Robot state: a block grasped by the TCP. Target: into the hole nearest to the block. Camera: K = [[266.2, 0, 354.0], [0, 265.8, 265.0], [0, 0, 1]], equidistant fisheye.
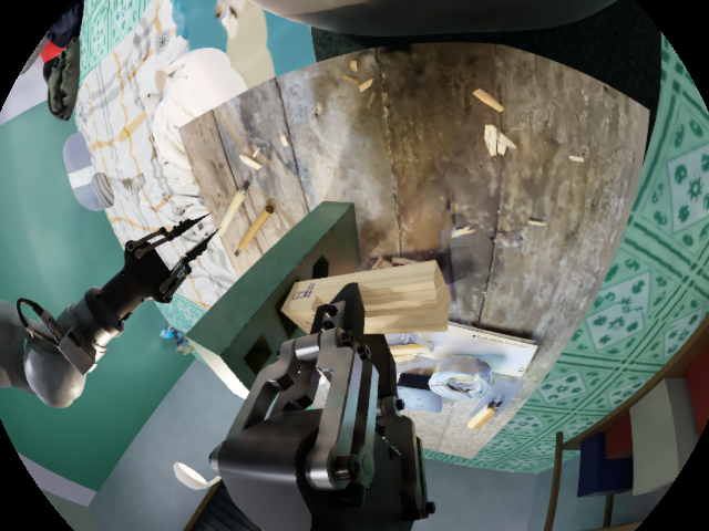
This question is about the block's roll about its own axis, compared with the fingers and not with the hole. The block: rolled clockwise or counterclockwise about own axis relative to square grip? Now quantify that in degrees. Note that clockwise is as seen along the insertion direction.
counterclockwise, 11°
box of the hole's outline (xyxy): [274, 278, 307, 339]
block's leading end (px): (301, 308)

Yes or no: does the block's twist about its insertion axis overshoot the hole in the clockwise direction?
No

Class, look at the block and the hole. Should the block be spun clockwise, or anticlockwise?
clockwise

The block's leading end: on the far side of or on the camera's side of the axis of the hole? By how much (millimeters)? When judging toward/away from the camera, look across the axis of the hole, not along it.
camera's side, 1.1 mm
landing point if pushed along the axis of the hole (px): (292, 306)

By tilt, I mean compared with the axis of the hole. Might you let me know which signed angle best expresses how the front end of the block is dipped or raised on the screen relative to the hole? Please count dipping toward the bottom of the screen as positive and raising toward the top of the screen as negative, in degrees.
+13°

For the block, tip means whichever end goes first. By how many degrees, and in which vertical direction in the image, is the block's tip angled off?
13° down
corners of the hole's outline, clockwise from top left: (297, 278), (307, 312), (289, 339), (274, 306)
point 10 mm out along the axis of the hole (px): (304, 312)

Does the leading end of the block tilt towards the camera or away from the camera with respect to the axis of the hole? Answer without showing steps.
away

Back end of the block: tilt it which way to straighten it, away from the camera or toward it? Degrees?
Away from the camera, 16°
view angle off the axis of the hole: 58°
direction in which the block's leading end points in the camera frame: [-0.83, 0.15, 0.54]
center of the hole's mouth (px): (292, 309)
